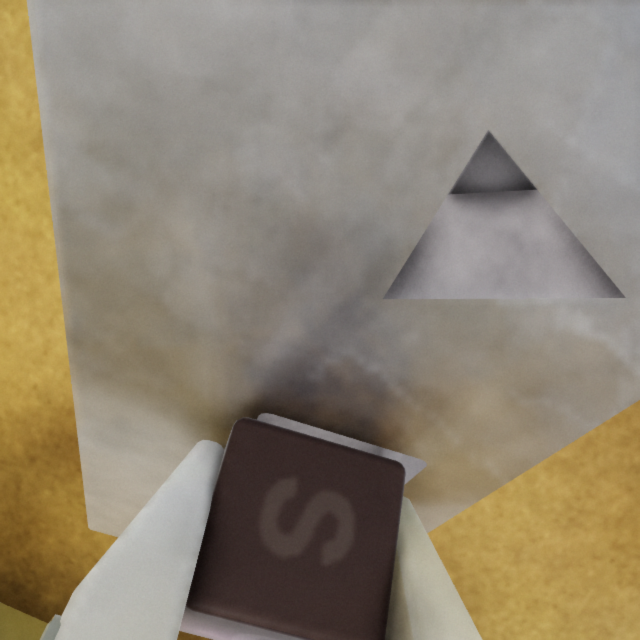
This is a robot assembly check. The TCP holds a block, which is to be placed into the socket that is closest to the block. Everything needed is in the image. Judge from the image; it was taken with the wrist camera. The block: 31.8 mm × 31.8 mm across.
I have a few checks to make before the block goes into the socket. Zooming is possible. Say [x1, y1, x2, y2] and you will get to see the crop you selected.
[180, 280, 540, 640]
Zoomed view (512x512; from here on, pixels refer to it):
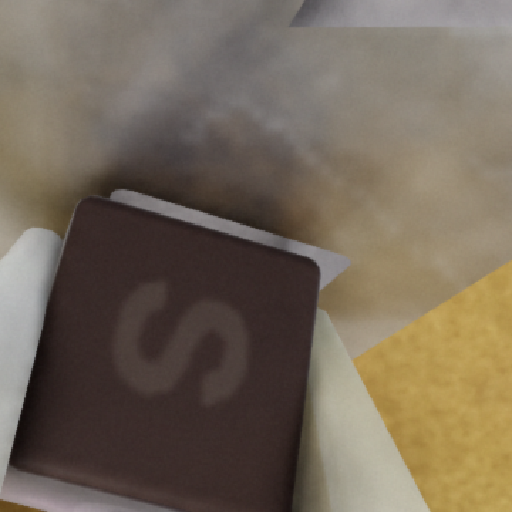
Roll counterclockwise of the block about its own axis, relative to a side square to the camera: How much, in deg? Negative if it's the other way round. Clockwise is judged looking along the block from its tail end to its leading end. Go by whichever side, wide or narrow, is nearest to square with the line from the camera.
-8.7
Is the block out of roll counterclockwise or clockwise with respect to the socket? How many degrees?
counterclockwise, 0.9 deg
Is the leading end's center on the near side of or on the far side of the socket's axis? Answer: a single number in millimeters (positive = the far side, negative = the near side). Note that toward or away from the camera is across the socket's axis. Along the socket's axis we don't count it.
-4.2
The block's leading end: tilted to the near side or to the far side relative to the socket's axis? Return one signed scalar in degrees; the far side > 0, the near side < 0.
-1.3
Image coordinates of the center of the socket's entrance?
(203, 266)
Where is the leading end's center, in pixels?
(177, 263)
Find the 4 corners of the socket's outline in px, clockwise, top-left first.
(115, 185), (357, 259), (273, 330), (75, 272)
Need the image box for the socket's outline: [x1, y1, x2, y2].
[75, 185, 357, 330]
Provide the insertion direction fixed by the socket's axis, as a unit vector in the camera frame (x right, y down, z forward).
[0.19, -0.80, 0.58]
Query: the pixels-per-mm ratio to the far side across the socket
2.8
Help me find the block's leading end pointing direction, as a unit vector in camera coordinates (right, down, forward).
[0.19, -0.81, 0.56]
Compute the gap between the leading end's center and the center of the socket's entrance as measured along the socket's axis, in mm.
2.1 mm
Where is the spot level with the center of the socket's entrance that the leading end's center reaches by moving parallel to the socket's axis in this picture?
(181, 249)
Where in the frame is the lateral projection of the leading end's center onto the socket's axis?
(200, 280)
